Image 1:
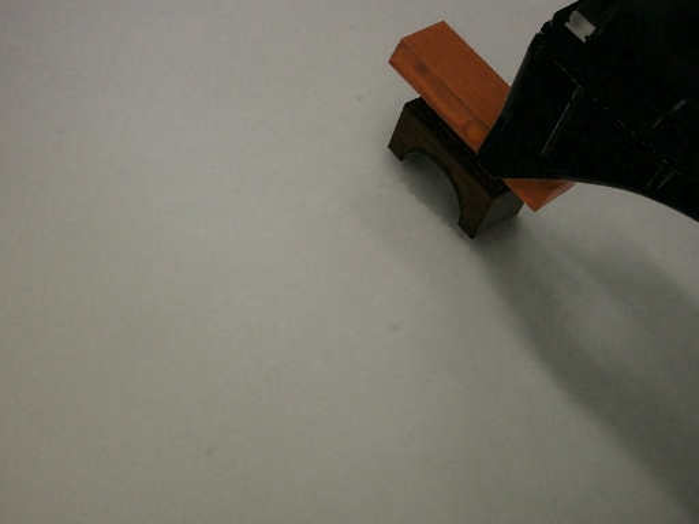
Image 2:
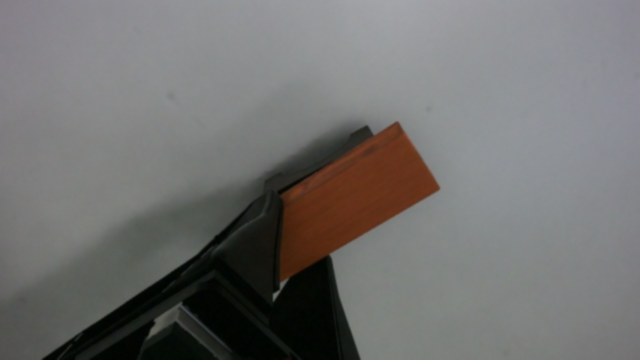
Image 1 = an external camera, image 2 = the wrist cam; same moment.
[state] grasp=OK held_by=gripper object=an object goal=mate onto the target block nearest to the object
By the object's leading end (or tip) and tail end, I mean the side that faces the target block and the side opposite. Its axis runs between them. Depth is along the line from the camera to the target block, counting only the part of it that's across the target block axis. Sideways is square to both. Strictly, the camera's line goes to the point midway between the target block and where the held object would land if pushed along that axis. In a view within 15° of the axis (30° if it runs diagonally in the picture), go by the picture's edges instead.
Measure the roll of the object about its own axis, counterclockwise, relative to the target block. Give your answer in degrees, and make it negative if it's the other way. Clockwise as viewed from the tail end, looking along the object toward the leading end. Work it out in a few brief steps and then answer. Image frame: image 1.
Across its leading end, its midline runs from (408, 53) to (553, 200)
Matched to the target block, that would run from (415, 50) to (546, 204)
So it's rolled about 6° counterclockwise
=> 6

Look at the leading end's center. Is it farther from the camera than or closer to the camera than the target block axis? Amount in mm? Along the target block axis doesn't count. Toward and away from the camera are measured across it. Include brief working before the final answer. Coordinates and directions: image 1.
Image 1: leading end at (479, 125), target block at (472, 137)
Image 2: leading end at (325, 202), target block at (332, 196)
Let g be the gap along the axis, d the offset away from image 1's camera, and s the offset to the right in image 1
s ≈ 0.2 mm
In image 1 it looks 5.9 mm out along the axis: 0.72 g + 0.69 d = 5.9
In image 2 it looks -3.3 mm across the axis (right is positive): 0.74 d - 0.67 s = -3.3
Solving: g = 12.3 mm, d = -4.3 mm
=> closer, 4.3 mm

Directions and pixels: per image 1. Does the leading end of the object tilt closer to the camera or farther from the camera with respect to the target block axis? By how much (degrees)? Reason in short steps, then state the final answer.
If it were straight, the object would be seen about 47° from end-on
It's seen about 52° from end-on
Its tail end leans 52 - 47 = 5° farther from the camera, so its leading end points closer to the camera
=> closer, 5°

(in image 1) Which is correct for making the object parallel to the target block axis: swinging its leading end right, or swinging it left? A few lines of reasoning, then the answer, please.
Leading end at (479, 125)
10 mm back along its center line: (490, 109)
If it were straight, that would be at (487, 108)
The difference has a component of 3.2 px right
At about 2.45 px/mm, that's 3.2 / 2.45 = 1.3 mm
Its tail end leans asin(1.3 / 10) = 7° that way, so its leading end points left
=> right

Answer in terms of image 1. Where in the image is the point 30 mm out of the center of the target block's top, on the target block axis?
(496, 88)

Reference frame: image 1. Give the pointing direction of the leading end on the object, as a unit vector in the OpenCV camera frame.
[-0.37, 0.57, 0.73]

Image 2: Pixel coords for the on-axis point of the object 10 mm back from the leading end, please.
(327, 214)

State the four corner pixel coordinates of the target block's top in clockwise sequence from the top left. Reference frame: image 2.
(258, 200), (376, 137), (405, 193), (291, 252)

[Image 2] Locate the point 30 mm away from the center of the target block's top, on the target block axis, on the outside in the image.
(337, 223)

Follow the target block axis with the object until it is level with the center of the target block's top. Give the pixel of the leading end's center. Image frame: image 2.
(324, 192)

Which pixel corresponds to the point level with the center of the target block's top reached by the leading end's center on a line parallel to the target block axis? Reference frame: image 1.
(470, 144)

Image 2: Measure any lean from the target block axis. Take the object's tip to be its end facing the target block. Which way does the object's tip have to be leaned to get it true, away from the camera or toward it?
Away

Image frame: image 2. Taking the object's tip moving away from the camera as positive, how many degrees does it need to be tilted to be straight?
9°
